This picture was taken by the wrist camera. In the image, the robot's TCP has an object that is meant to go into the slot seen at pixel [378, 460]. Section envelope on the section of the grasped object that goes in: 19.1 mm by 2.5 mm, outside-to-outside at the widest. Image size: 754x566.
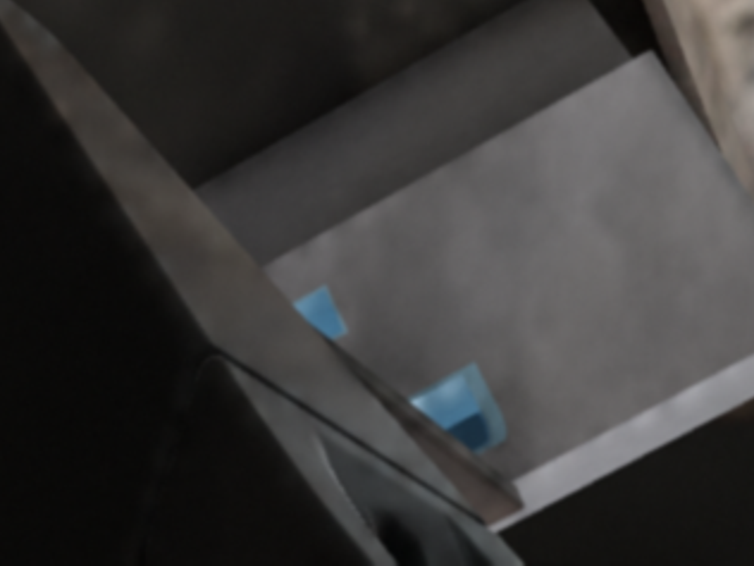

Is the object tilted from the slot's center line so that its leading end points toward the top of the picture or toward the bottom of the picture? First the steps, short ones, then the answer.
Leading end at x=437, y=544
10 mm back along its center line: x=393, y=515
If it were straight, that would be at x=411, y=537
The difference has a component of 23.0 px toward the top of the picture
At about 12.04 px/mm, that's 23.0 / 12.04 = 1.9 mm
Its tail end leans asin(1.9 / 10) = 11° that way, so its leading end points toward the bottom of the picture
Answer: down
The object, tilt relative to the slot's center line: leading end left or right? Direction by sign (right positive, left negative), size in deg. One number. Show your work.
Leading end at x=437, y=544
10 mm back along its center line: x=393, y=515
If it were straight, that would be at x=411, y=537
The difference has a component of 16.9 px left
At about 10.82 px/mm, that's 16.9 / 10.82 = 1.6 mm
Its tail end leans asin(1.6 / 10) = 9° that way, so its leading end points right
Answer: +9
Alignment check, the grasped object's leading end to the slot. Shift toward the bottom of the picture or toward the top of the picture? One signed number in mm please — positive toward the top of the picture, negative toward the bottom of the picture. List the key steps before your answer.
Leading end at x=437, y=544, slot at x=378, y=460
Gap along the axis ≈ 7.5 mm
Pushed straight in, it lands at x=454, y=549
Its miss has a component of 91.9 px toward the bottom of the picture
Scale that way ≈ 10.66 px/mm
Offset = 91.9 / 10.66 = 8.6 mm
Answer: +8.6
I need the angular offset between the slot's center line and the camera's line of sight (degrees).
16°
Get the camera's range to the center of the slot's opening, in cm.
16.9 cm
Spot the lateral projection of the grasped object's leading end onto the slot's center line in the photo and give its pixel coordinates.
x=358, y=451
